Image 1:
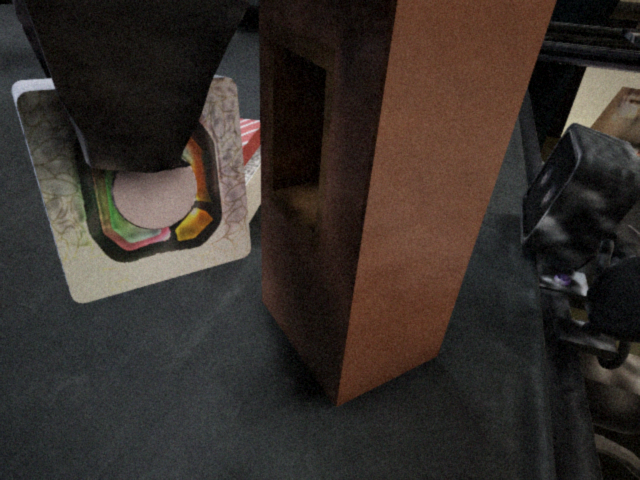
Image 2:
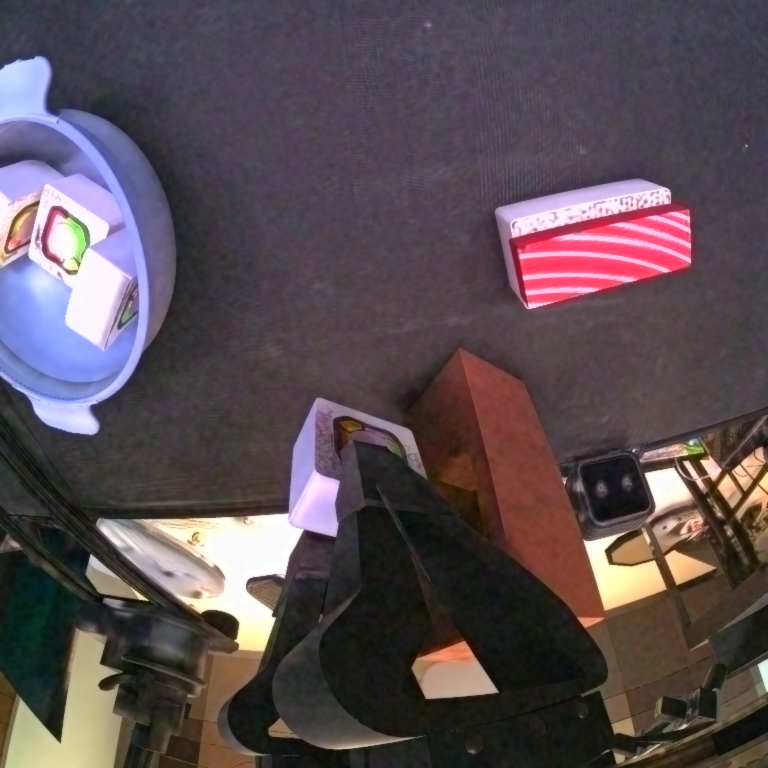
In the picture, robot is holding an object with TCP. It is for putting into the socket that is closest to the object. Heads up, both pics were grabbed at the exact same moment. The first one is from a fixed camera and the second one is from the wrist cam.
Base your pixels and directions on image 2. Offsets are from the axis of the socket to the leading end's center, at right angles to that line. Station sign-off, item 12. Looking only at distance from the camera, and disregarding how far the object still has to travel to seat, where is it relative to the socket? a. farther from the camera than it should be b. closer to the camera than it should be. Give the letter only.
a
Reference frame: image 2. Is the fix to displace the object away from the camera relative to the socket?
No
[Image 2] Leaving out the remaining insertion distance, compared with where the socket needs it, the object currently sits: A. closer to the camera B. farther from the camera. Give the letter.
B
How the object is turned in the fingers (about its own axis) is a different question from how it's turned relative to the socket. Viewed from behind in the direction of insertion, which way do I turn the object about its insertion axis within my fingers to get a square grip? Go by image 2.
Clockwise
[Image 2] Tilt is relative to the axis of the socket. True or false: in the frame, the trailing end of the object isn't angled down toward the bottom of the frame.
False
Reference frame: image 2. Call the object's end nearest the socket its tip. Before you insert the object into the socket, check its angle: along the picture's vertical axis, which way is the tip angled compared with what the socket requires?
Up
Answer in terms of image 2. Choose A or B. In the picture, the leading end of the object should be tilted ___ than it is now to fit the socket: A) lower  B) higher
A
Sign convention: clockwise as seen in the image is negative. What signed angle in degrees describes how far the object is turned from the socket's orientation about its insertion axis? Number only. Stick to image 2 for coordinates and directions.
12.0
